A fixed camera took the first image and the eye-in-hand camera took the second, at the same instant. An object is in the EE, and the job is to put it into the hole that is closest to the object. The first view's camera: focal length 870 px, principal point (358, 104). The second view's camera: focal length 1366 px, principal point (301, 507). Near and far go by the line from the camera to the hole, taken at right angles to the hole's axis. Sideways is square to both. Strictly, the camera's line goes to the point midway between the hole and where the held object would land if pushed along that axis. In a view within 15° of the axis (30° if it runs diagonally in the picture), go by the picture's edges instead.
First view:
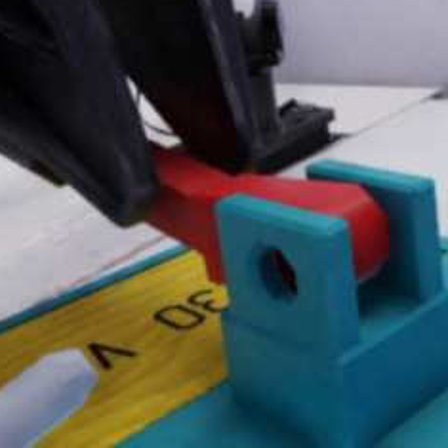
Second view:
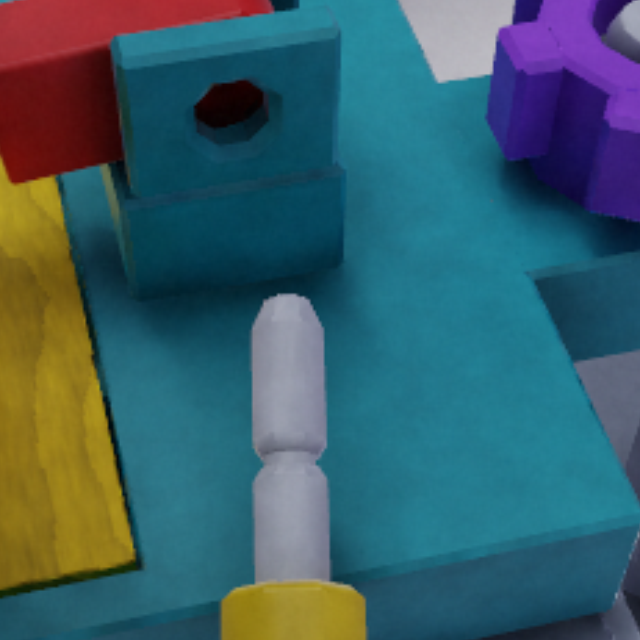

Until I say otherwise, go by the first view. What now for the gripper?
Tilt the object's tail end 12.3° up in the image and 20.0° closer to the camera, pivoting on its leading end. Move the object 1.0 mm down in the image. Then slide it straight in.
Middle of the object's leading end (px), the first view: (87, 361)
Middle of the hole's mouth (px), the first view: (272, 278)
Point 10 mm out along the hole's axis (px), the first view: (223, 302)
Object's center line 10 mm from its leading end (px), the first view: (23, 410)
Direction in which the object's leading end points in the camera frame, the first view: [0.73, -0.54, 0.41]
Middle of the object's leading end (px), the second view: (286, 302)
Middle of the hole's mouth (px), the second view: (234, 119)
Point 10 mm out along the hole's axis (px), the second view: (250, 171)
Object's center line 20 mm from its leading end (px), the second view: (290, 472)
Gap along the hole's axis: 33.1 mm
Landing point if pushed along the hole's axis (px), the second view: (229, 115)
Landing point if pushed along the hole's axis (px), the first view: (269, 272)
